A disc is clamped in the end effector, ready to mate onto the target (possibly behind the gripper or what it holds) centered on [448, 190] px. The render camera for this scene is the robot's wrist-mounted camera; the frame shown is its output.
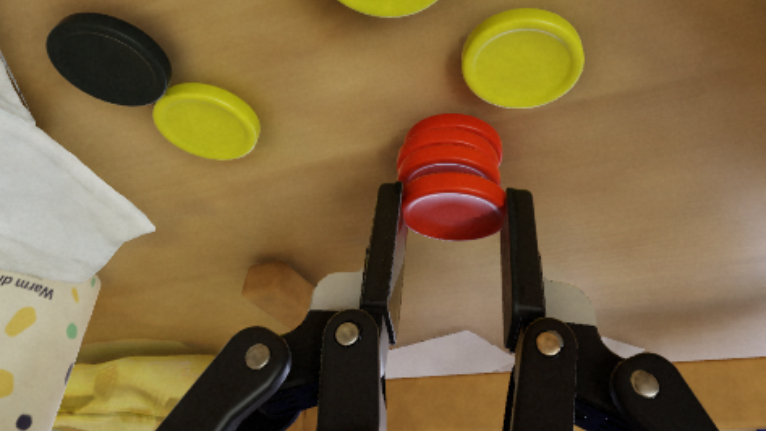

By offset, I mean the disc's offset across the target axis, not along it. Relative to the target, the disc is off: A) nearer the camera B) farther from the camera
A
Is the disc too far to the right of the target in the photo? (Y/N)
Y
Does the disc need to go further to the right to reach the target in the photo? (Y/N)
N
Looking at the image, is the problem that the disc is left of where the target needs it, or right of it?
It's right of it.
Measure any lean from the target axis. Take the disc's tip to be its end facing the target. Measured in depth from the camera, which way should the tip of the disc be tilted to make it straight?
Away from the camera
